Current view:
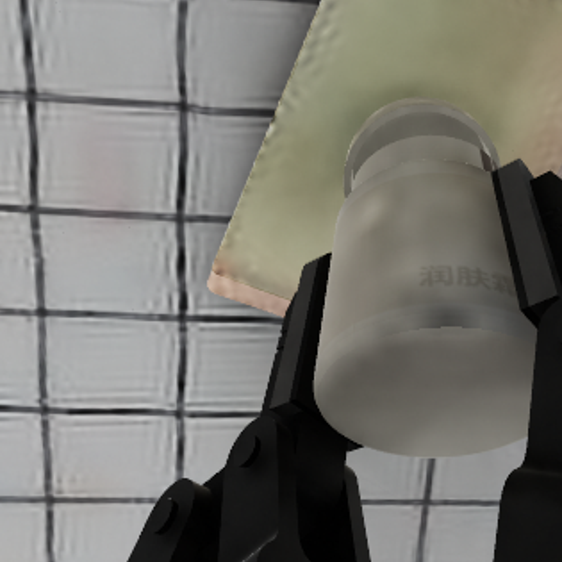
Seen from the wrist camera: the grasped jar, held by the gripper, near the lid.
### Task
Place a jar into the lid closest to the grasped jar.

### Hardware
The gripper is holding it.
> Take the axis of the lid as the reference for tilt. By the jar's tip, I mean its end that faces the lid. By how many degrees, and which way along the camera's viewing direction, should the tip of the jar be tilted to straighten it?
21° away from the camera

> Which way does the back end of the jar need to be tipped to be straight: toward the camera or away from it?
The back end needs to be tipped toward the camera.

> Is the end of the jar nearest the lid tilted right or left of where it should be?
right

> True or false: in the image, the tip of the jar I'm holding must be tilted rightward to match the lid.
False

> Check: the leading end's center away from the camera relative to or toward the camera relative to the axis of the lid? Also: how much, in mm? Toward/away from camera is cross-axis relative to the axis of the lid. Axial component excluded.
Away, 0.2 mm
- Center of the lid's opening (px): [423, 182]
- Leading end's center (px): [428, 196]
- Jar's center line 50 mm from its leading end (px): [440, 382]
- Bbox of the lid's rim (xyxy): [350, 111, 495, 249]
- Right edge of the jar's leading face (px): [504, 183]
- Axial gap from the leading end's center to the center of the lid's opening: 10.8 mm
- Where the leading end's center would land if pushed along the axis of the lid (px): [424, 182]
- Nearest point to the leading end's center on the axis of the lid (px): [427, 195]
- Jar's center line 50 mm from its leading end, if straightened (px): [457, 302]
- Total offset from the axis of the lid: 0.4 mm
